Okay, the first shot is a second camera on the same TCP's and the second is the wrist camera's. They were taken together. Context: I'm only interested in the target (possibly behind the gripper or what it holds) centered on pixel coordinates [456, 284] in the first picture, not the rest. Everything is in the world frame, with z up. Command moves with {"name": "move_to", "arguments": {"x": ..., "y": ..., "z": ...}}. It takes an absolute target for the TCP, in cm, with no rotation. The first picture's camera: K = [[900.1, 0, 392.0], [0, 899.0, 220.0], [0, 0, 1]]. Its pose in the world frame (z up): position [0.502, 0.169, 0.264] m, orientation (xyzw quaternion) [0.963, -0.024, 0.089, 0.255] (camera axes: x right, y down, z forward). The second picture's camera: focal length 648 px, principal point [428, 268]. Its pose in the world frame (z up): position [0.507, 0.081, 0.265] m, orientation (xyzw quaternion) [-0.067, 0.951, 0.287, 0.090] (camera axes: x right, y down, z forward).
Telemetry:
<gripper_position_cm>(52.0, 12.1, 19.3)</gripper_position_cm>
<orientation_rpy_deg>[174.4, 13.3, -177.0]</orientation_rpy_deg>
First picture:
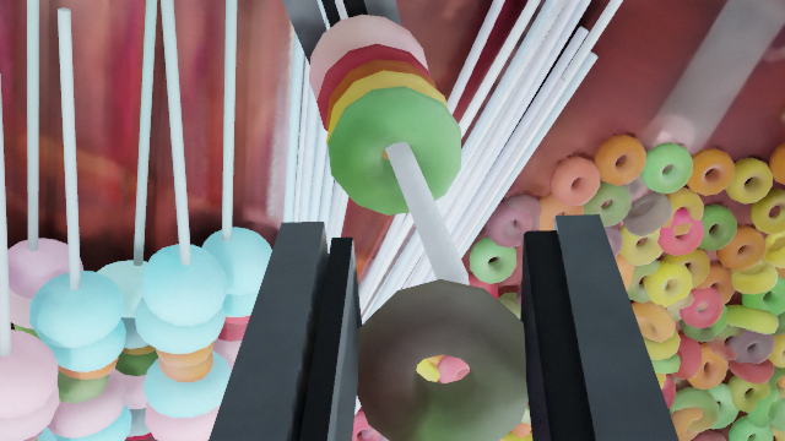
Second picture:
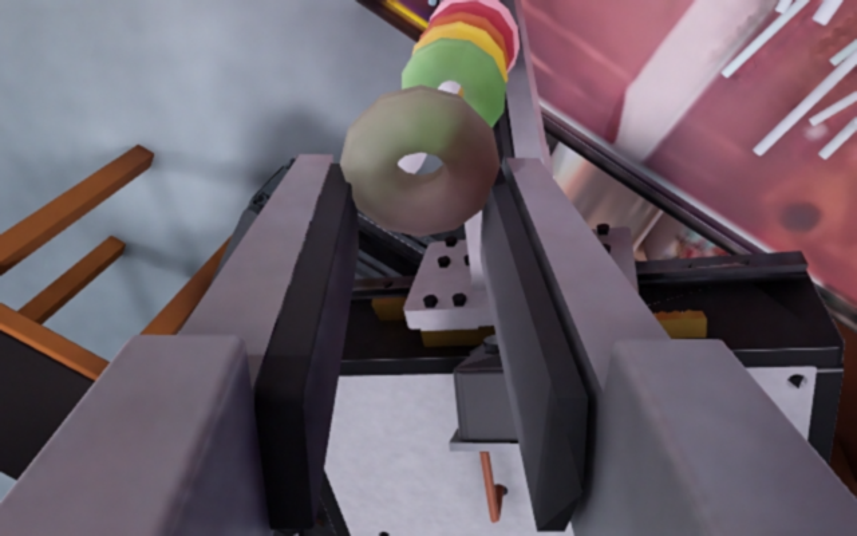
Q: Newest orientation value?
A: [174.4, 13.3, -177.0]
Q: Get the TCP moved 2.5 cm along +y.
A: {"name": "move_to", "arguments": {"x": 52.0, "y": 14.6, "z": 19.3}}
